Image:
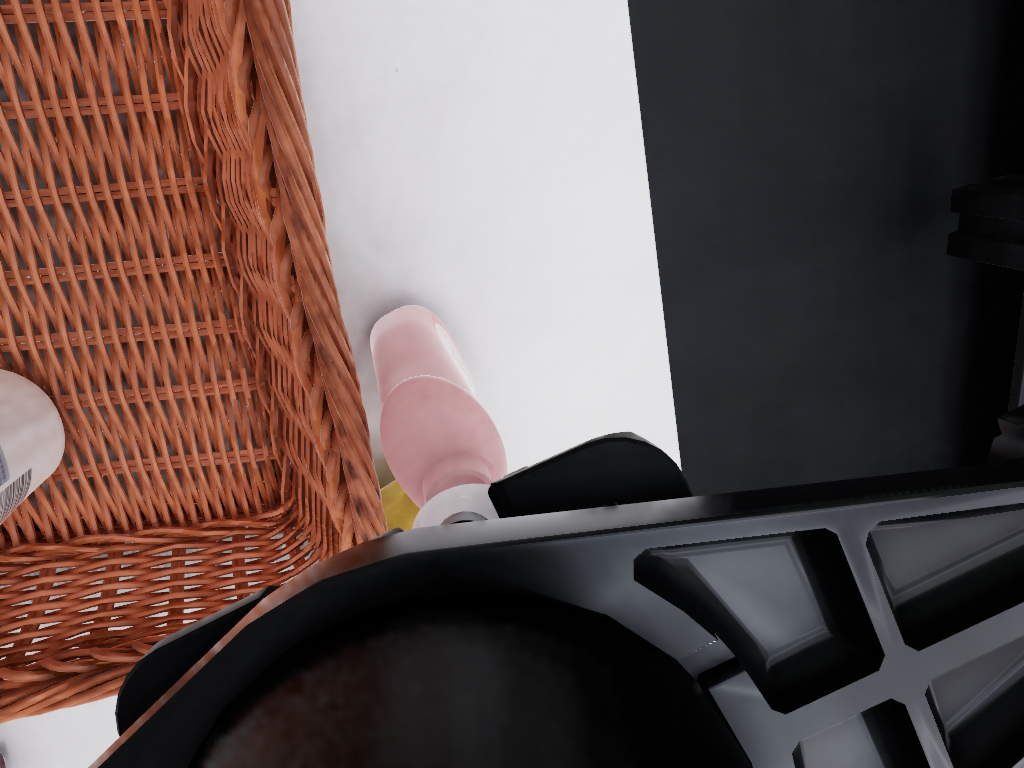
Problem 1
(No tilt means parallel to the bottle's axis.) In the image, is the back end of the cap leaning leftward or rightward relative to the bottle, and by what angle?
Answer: Leftward, 4°
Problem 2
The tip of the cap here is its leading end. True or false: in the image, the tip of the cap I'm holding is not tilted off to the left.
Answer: True
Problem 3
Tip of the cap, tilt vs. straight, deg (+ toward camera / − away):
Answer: 4°
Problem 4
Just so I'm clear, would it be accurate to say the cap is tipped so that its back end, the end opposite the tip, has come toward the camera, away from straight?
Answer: No
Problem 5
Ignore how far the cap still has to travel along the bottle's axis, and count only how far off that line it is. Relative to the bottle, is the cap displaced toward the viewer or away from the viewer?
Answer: Toward the viewer
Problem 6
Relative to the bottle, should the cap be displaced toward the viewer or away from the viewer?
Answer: Away from the viewer
